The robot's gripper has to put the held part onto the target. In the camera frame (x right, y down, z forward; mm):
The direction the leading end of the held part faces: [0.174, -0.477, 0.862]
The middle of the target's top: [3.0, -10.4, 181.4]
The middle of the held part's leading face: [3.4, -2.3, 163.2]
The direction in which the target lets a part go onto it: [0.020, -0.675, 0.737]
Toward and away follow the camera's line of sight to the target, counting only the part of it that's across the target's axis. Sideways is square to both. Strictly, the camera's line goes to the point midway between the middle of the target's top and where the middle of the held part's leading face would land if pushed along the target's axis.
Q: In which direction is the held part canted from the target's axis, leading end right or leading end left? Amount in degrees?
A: right, 9°
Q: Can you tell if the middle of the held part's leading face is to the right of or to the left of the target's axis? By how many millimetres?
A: right, 1 mm
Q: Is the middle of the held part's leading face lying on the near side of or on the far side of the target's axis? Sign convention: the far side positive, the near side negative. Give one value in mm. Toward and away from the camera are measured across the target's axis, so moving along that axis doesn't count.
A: -6
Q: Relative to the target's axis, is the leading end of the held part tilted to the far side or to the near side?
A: far side
